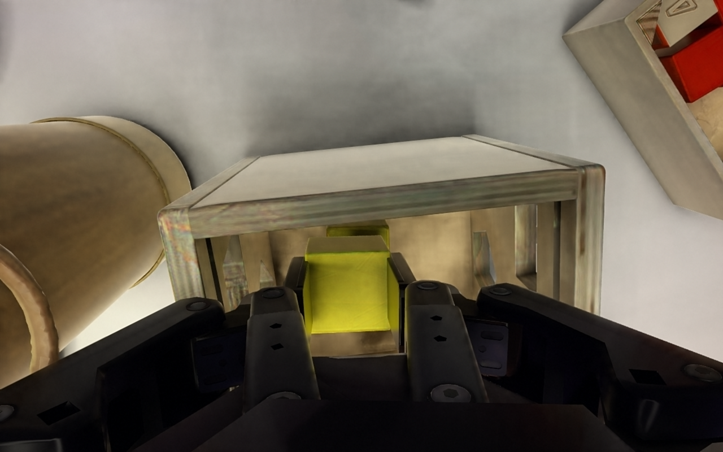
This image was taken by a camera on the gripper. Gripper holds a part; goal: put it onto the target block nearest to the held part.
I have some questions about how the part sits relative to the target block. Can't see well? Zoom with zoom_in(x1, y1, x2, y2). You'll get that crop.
zoom_in(290, 170, 440, 320)
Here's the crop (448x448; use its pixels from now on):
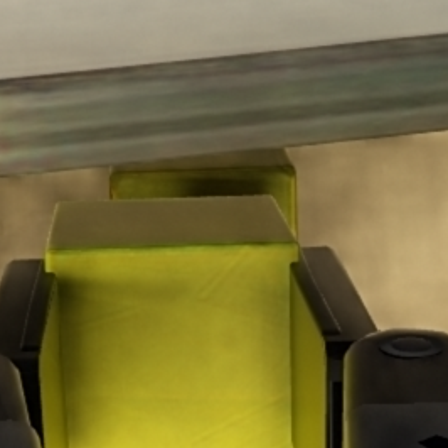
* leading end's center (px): (167, 301)
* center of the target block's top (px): (206, 259)
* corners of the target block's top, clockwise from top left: (107, 174), (297, 166), (300, 342), (116, 350)
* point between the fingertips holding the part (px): (171, 325)
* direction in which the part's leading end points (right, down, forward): [-0.07, -0.18, 0.98]
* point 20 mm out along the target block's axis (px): (212, 305)
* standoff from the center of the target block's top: 28 mm
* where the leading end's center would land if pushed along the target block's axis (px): (163, 238)
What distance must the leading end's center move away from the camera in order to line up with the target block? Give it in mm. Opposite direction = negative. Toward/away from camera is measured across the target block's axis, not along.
4
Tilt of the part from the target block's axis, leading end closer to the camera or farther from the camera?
farther
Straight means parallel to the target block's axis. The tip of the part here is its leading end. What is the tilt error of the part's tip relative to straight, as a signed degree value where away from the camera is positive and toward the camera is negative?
+4°
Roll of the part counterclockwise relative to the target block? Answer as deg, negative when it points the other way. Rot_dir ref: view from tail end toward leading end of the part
-1
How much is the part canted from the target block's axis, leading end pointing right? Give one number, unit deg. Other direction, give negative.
-1
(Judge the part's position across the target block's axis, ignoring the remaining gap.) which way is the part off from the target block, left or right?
left
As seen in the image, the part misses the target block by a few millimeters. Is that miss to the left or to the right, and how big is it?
To the left, 6 mm
